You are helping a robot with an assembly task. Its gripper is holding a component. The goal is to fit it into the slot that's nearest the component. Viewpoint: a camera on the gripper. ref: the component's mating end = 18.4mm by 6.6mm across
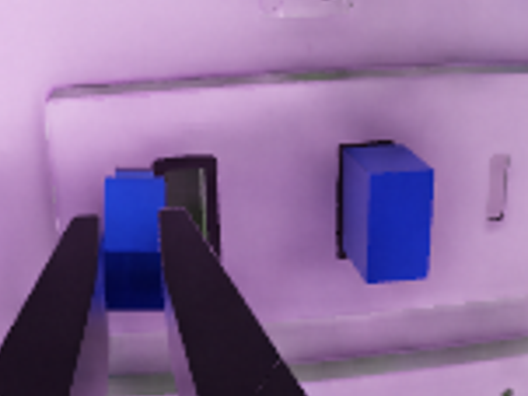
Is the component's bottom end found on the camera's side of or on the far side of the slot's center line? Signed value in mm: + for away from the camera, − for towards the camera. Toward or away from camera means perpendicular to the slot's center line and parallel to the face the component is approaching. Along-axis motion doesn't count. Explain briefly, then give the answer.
Leading end at [133, 217], slot at [187, 217]
Gap along the axis ≈ 11.5 mm
Pushed straight in, it lands at [133, 195]
Its miss has a component of 28.0 px towards the camera
Scale that way ≈ 4.94 px/mm
Offset = 28.0 / 4.94 = 5.7 mm
Answer: -5.7

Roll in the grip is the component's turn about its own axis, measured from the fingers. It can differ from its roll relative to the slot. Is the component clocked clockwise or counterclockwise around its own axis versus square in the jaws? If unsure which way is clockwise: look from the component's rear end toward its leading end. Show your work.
Across its leading end, its midline runs from [114, 217] to [152, 217]
Square in the fingers, that would run from [114, 218] to [151, 215]
So it's rolled about 5° clockwise
Answer: clockwise
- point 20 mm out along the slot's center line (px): [195, 260]
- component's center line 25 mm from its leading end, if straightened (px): [134, 278]
